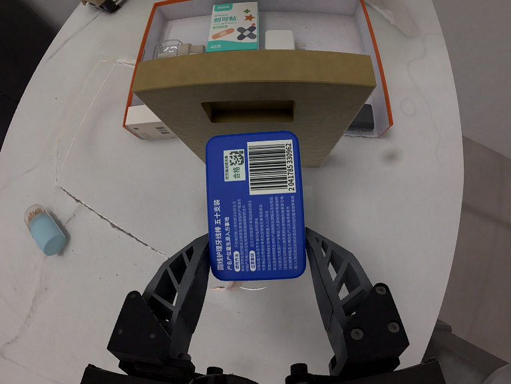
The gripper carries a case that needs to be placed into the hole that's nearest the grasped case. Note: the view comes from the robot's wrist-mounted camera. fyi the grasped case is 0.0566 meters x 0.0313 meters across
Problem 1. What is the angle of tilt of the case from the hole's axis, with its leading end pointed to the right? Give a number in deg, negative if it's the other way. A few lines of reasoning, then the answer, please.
Leading end at (252, 138)
50 mm back along its center line: (256, 216)
If it were straight, that would be at (250, 216)
The difference has a component of 6.0 px to the right
At about 1.63 px/mm, that's 6.0 / 1.63 = 3.7 mm
Its tail end leans asin(3.7 / 50) = 4° that way, so its leading end points to the left
=> -4

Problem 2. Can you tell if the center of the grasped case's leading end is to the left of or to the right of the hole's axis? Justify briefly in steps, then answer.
Leading end at (252, 138), hole at (249, 112)
Gap along the axis ≈ 15.2 mm
Pushed straight in, it lands at (253, 116)
Its miss has a component of 3.7 px to the right
Scale that way ≈ 1.54 px/mm
Offset = 3.7 / 1.54 = 2.4 mm
=> right

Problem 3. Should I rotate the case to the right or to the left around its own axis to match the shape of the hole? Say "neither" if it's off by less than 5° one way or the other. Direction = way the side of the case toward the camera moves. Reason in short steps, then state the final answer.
Across its leading end, its midline runs from (215, 141) to (291, 136)
Matched to the hole, that would run from (215, 141) to (291, 135)
So it's rolled about 0°
=> neither

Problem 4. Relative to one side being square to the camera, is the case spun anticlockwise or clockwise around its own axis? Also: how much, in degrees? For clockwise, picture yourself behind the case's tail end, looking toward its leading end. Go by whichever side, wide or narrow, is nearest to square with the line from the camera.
anticlockwise, 3°

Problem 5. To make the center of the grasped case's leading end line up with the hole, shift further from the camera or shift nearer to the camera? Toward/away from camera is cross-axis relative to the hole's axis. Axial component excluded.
nearer

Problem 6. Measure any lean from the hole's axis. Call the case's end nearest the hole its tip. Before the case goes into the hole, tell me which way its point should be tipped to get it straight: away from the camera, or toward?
Away

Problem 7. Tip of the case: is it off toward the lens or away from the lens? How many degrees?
Toward the lens, 4°

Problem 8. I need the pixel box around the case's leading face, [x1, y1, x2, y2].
[209, 128, 292, 146]

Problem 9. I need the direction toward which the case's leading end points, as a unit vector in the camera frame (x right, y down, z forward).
[-0.05, -1.00, 0.07]

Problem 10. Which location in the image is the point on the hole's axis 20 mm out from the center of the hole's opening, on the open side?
(248, 141)

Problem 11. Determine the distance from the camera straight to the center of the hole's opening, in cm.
16.7 cm
